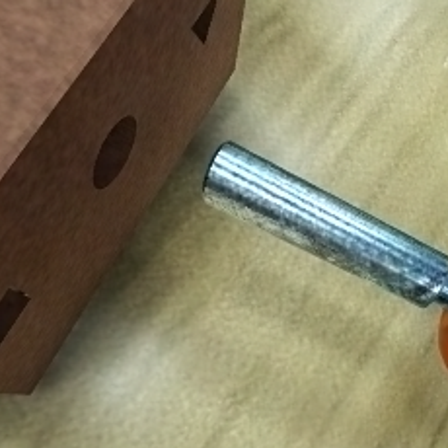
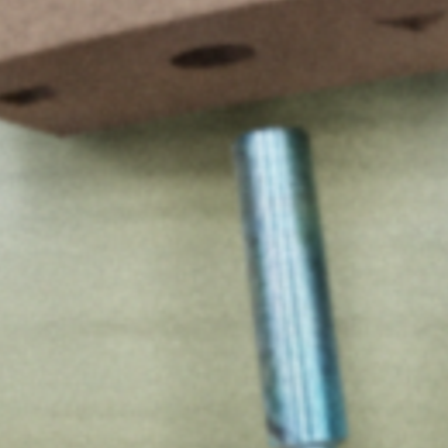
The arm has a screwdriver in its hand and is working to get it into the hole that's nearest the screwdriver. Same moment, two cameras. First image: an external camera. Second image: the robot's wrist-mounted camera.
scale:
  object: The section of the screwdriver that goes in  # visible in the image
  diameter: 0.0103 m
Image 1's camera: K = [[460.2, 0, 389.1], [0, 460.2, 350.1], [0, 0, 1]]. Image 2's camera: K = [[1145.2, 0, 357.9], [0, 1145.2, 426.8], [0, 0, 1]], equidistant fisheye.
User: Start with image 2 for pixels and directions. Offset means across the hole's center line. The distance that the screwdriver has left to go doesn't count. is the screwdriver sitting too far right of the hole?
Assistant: yes

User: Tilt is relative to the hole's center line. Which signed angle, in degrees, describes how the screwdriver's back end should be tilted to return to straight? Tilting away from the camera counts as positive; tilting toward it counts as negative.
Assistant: +6°
